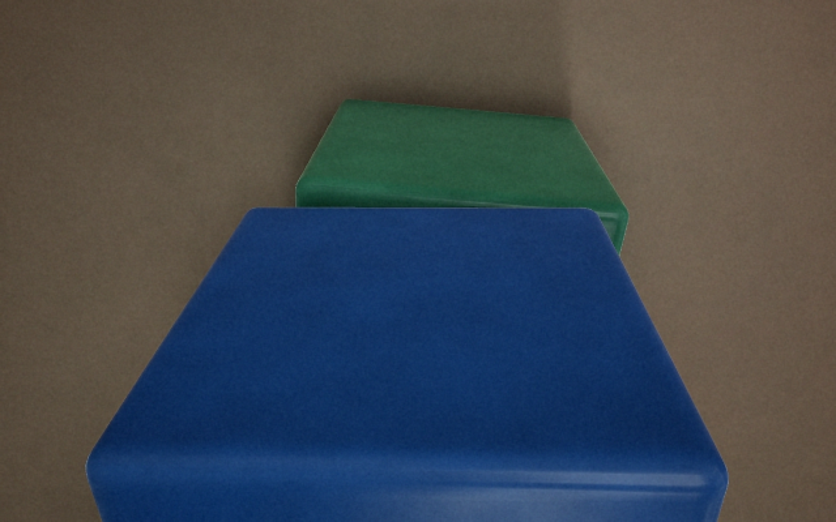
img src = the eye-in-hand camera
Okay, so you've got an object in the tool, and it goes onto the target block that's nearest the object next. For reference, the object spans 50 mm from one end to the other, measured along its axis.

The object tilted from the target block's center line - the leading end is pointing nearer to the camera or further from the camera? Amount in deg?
0°
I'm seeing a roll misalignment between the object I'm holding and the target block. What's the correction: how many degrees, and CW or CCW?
5° CW
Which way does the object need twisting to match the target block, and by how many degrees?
Clockwise, 5°
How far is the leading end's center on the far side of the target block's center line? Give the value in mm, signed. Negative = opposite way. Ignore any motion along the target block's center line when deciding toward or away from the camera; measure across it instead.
+0.1
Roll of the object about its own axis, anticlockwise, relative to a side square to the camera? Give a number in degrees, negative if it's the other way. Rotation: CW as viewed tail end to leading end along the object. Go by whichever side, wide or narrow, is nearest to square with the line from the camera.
+3
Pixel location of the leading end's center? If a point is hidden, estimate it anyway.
(422, 347)
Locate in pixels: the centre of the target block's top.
(447, 337)
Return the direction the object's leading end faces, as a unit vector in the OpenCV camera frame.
[0.03, -0.47, 0.88]
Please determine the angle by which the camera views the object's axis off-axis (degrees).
36
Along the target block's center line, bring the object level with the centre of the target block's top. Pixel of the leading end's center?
(422, 336)
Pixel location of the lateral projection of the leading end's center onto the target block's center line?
(447, 347)
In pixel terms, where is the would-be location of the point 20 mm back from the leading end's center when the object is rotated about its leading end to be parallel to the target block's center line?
(417, 436)
